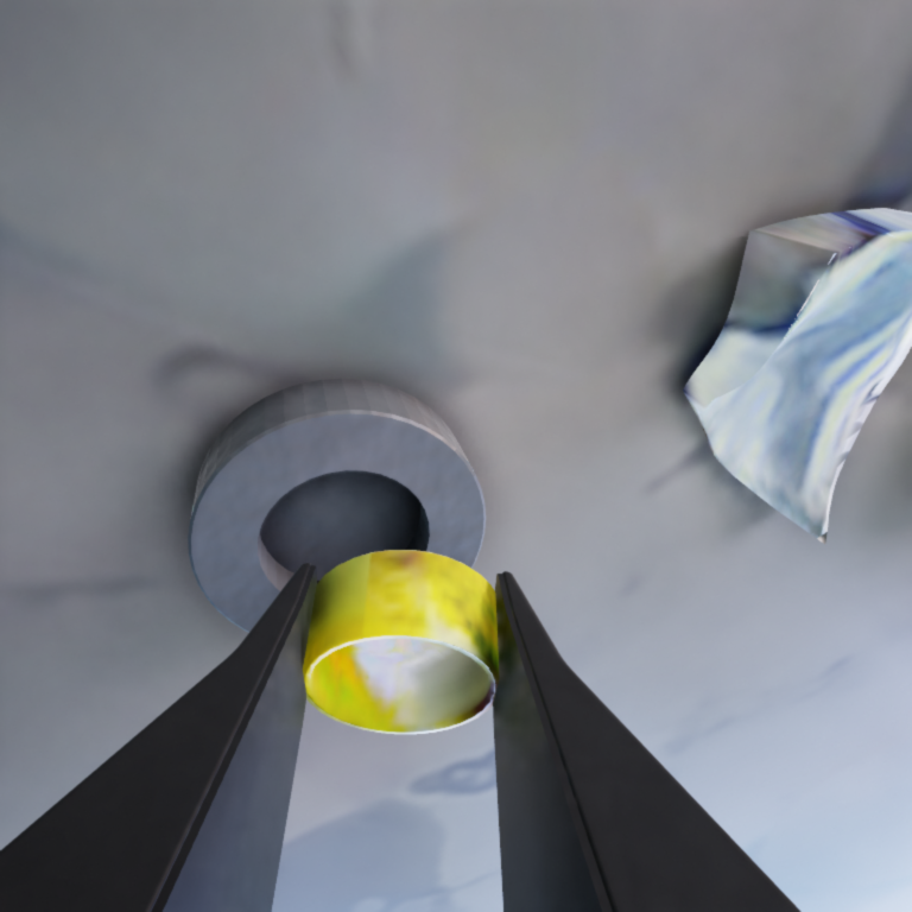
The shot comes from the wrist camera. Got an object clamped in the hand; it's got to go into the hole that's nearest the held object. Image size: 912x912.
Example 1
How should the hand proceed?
Swing the object's rear end 15.4 deg to the right and 9.5 deg toward the viewer, pivoting on its leading end. Move the object 10 mm to the left and 3 mm away from the viewer. Then slide it straight in.
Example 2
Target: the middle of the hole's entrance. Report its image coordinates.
x=346, y=543
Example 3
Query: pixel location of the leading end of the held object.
x=406, y=607
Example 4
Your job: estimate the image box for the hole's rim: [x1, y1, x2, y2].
[257, 470, 429, 608]
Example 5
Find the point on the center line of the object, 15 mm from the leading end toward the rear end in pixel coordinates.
x=401, y=675
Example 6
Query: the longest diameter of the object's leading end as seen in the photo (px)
188 px
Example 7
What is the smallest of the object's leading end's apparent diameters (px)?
111 px
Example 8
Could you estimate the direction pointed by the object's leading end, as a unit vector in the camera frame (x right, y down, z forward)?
[0.00, -0.65, 0.76]
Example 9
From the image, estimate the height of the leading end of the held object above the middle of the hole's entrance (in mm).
29 mm
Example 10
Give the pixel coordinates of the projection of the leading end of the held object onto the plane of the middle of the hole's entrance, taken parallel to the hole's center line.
x=383, y=525
